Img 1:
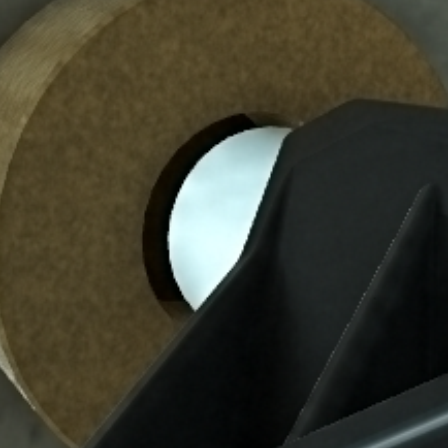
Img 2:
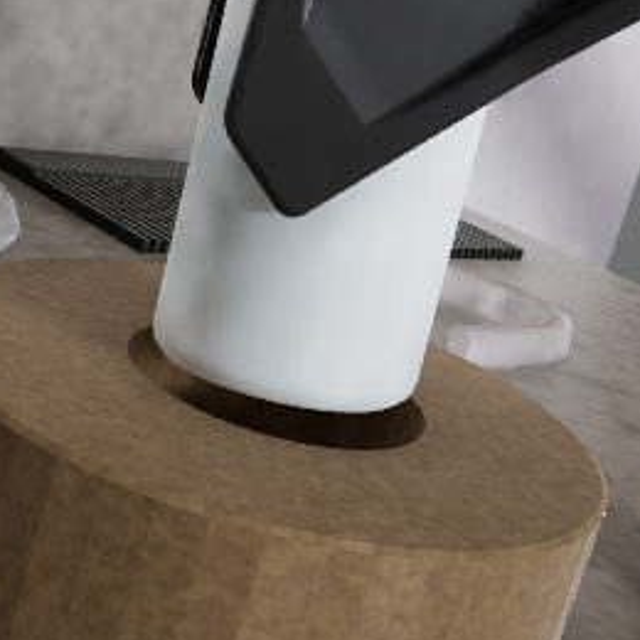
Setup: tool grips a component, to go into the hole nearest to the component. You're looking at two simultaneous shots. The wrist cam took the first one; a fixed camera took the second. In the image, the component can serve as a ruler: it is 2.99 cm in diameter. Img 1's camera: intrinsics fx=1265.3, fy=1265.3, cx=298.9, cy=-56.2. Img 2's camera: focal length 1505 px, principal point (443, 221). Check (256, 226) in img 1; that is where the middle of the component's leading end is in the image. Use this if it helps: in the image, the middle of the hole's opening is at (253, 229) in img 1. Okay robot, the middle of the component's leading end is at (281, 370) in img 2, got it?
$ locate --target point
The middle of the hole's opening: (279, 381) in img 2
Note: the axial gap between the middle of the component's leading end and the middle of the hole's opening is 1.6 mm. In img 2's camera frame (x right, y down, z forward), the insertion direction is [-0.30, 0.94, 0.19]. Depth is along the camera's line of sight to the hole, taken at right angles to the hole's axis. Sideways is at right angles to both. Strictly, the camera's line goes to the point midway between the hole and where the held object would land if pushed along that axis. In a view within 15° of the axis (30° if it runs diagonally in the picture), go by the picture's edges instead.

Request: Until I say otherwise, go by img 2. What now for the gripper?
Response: Swing the component's back end 3° right and 3° towards the camera, pivoting on its leading end. Then push it straight in.
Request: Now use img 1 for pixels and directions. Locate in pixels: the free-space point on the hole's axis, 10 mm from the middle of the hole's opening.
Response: (282, 243)
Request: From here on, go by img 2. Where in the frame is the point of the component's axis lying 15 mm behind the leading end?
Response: (312, 241)
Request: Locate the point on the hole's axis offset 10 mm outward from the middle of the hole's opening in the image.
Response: (304, 299)
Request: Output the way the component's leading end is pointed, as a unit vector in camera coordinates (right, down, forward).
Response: [-0.25, 0.96, 0.14]
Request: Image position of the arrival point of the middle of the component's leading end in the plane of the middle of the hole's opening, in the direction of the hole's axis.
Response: (277, 383)
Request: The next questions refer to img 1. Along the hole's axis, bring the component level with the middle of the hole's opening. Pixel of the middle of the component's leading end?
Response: (251, 224)
